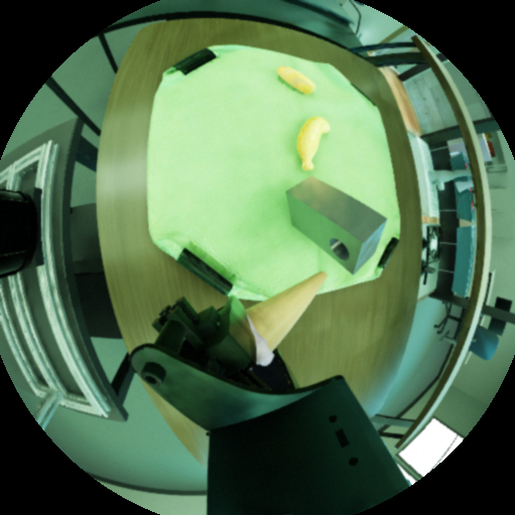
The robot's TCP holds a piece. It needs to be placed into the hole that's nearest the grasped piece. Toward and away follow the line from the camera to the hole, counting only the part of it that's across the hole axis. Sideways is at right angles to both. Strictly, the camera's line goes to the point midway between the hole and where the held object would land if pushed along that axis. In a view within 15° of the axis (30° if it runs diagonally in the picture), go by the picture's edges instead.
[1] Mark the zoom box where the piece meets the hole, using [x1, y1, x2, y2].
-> [230, 180, 390, 340]
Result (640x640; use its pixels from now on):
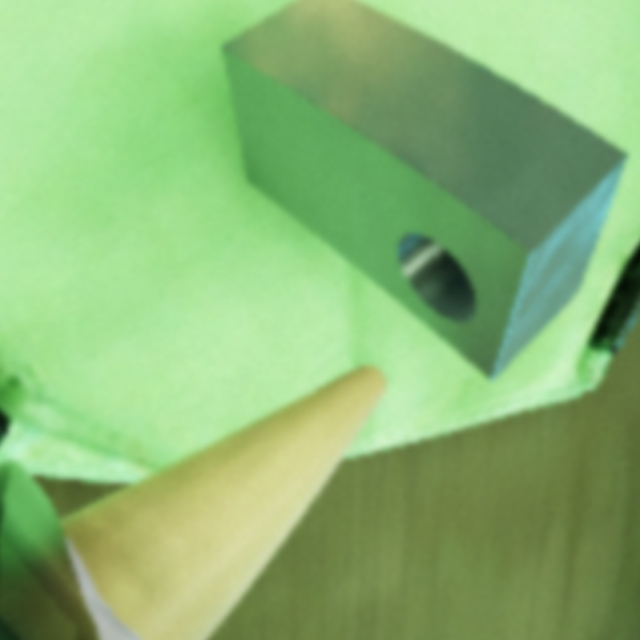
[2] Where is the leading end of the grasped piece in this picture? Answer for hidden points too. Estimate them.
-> (380, 372)
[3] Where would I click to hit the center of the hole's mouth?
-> (435, 278)
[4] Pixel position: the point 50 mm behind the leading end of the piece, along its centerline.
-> (136, 580)
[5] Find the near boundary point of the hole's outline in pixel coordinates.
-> (455, 259)
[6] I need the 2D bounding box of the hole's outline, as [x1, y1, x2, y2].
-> [397, 233, 476, 322]
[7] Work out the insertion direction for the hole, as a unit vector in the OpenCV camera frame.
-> [0.80, -0.58, 0.15]
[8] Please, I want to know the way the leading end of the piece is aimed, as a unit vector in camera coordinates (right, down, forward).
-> [0.79, -0.58, 0.21]
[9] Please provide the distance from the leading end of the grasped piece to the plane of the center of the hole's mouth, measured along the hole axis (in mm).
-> 19.0 mm
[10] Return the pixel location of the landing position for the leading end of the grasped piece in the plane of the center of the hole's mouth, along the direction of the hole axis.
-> (457, 303)
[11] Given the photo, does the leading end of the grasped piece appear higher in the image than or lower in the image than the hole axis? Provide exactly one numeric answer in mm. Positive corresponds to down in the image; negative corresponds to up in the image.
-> +5.5
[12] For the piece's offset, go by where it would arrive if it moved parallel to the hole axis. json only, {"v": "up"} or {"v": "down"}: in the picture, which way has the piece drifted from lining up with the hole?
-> {"v": "down"}
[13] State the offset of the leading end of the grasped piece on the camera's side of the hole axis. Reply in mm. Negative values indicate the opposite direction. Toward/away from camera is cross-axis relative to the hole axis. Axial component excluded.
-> +0.1
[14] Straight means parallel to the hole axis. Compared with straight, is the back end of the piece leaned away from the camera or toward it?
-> Toward the camera
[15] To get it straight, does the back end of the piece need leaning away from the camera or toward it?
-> Away from the camera
